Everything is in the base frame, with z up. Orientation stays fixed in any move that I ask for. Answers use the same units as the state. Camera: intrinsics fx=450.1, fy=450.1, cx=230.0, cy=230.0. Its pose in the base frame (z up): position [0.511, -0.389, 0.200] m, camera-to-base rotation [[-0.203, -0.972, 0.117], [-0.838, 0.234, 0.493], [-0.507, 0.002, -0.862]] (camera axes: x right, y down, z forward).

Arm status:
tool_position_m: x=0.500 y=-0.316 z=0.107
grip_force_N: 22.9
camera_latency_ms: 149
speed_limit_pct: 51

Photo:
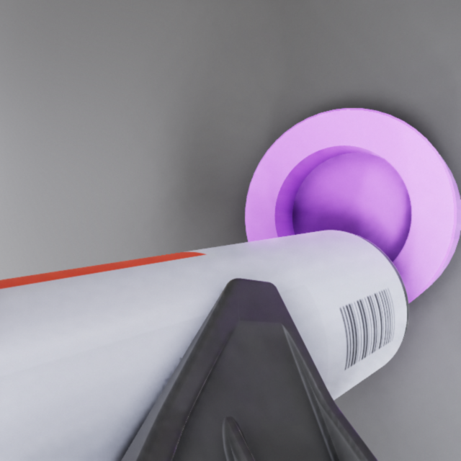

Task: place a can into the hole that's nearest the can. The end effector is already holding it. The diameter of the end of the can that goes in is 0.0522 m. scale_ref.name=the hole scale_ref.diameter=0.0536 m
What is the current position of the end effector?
x=0.500 y=-0.316 z=0.107

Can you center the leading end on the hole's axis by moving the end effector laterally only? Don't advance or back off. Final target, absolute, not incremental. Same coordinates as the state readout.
x=0.531 y=-0.320 z=0.107

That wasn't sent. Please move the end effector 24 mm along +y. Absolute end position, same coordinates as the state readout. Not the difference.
x=0.500 y=-0.292 z=0.107

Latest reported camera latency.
149 ms
